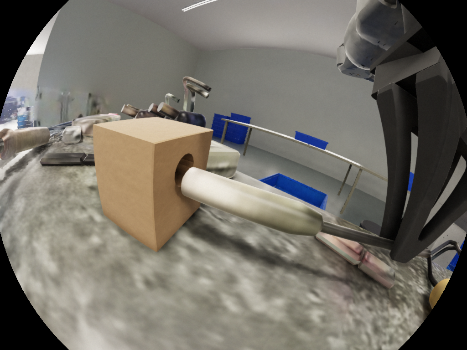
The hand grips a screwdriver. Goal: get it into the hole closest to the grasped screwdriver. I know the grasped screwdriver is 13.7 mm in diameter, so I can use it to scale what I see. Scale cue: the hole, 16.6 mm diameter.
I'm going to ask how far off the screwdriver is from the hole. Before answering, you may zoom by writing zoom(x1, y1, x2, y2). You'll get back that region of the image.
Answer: zoom(160, 100, 310, 250)
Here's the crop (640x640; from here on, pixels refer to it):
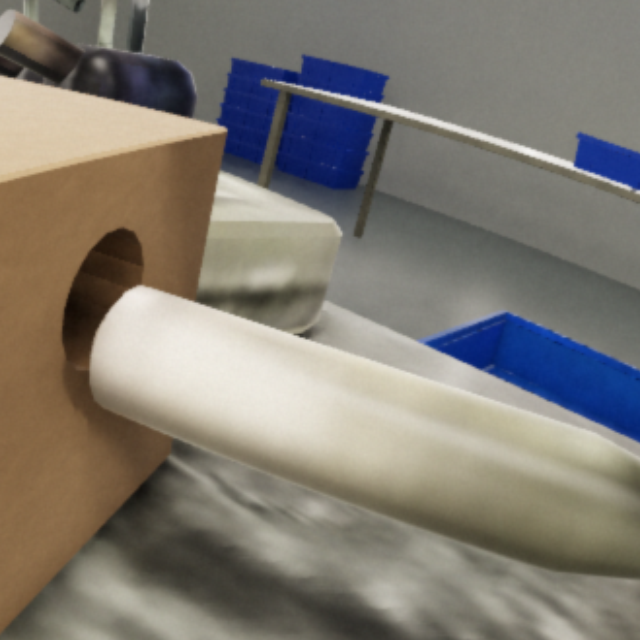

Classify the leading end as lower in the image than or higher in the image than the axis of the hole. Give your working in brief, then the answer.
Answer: Leading end at (112, 341), hole at (105, 300)
Gap along the axis ≈ 3.0 mm
Pushed straight in, it lands at (89, 332)
Its miss has a component of 36.2 px toward the bottom of the picture
Scale that way ≈ 9.01 px/mm
Offset = 36.2 / 9.01 = 4.0 mm
Answer: Lower

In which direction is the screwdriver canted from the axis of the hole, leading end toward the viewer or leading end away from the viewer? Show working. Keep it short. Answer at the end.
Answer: Leading end at (112, 341)
50 mm back along its center line: (571, 501)
If it were straight, that would be at (564, 502)
The difference has a component of 7.5 px toward the viewer
At about 2.39 px/mm, that's 7.5 / 2.39 = 3.1 mm
Its tail end leans asin(3.1 / 50) = 4° that way, so its leading end points away from the viewer
Answer: Away
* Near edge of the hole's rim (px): (71, 285)
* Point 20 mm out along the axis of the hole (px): (269, 359)
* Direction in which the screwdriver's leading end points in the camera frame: [-0.92, -0.30, 0.24]
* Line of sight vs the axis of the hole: 63°
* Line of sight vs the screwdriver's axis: 61°
